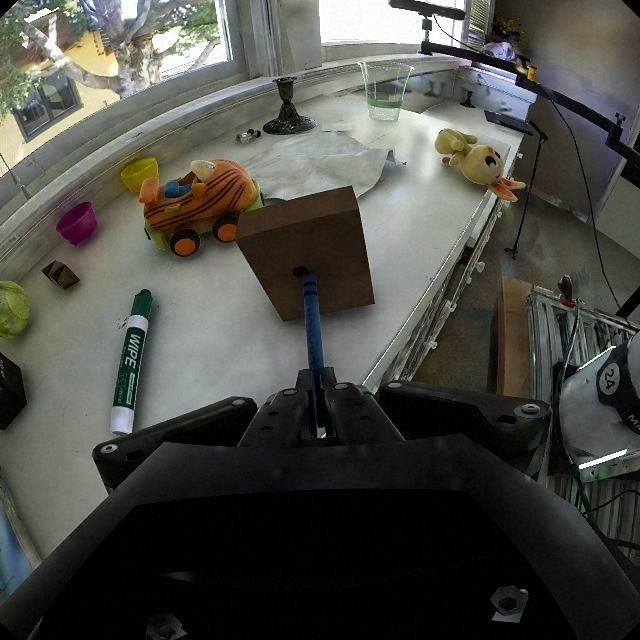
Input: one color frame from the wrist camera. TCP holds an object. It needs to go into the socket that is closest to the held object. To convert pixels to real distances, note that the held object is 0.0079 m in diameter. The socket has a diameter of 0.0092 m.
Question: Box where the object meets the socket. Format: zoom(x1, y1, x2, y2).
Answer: zoom(260, 250, 360, 350)
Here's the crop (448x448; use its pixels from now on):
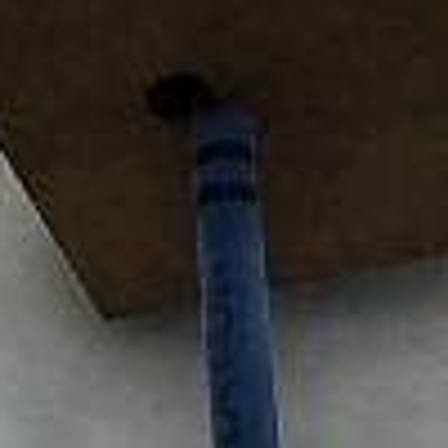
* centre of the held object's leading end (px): (220, 115)
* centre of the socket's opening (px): (181, 98)
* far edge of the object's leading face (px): (220, 129)
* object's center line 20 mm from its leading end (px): (231, 254)
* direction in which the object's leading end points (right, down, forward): [-0.08, -0.92, 0.38]
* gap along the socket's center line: 2.4 mm
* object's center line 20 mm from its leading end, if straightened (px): (227, 235)
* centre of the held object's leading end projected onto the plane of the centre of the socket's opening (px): (219, 102)

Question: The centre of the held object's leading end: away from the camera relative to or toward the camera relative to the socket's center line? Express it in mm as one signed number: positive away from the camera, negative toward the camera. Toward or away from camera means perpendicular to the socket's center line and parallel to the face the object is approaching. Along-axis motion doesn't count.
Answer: 1.1

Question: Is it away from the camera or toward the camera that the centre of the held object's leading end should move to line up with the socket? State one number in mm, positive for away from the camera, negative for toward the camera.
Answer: -1.1

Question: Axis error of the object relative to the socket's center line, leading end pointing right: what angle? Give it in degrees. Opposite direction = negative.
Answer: -0.9

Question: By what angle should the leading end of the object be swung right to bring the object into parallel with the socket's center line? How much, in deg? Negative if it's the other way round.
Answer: 0.9

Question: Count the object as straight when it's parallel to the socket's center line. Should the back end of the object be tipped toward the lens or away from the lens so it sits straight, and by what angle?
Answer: Toward the lens, 12.3°
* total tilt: 12.3 degrees
